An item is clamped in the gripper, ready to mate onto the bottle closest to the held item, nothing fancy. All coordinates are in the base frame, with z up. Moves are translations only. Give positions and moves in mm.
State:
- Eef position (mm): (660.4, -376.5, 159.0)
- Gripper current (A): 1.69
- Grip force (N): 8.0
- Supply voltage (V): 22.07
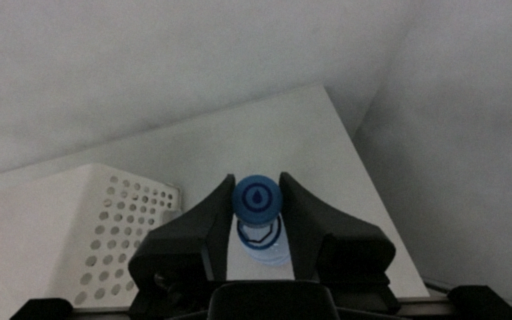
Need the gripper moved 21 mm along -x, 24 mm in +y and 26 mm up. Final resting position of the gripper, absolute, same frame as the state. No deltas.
(639.4, -352.5, 185.0)
